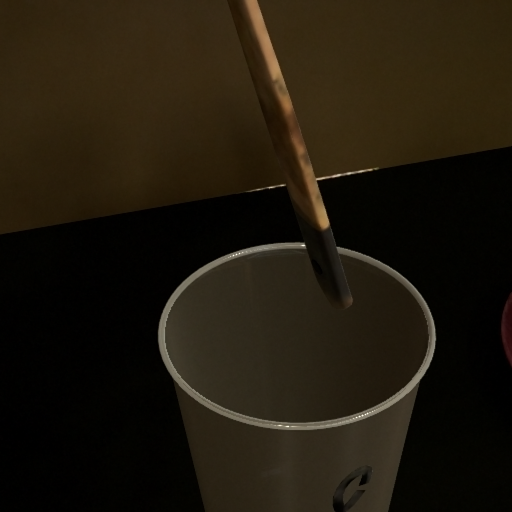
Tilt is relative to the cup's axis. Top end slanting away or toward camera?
toward
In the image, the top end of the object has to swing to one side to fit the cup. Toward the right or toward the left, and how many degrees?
Toward the right, 13°
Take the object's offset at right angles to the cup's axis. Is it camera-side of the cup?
No.
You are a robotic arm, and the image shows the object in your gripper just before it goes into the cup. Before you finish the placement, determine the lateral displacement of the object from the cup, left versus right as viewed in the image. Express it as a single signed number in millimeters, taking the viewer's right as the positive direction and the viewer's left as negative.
+15 mm
